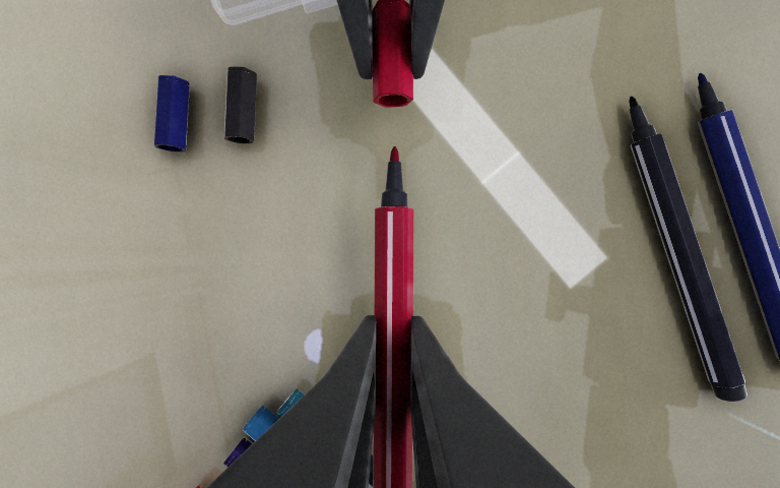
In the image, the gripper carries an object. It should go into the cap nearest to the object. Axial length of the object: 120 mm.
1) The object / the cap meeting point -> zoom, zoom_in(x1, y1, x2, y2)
zoom_in(310, 60, 520, 270)
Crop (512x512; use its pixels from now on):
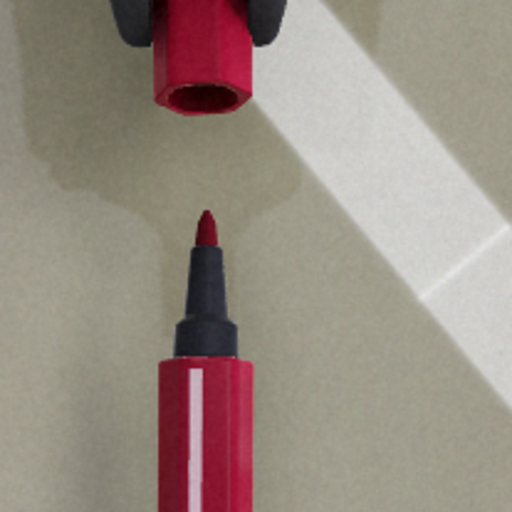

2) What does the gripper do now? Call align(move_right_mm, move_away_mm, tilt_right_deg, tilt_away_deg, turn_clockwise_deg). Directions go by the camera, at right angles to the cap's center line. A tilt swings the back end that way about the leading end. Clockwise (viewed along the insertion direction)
align(-0.3, 0.4, 1, 1, 0)
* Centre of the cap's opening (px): (203, 99)
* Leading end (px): (206, 209)
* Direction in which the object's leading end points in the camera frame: [0.01, -1.00, 0.01]
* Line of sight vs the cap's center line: 68.9 deg
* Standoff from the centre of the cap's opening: 12.9 mm
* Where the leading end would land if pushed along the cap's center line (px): (205, 98)
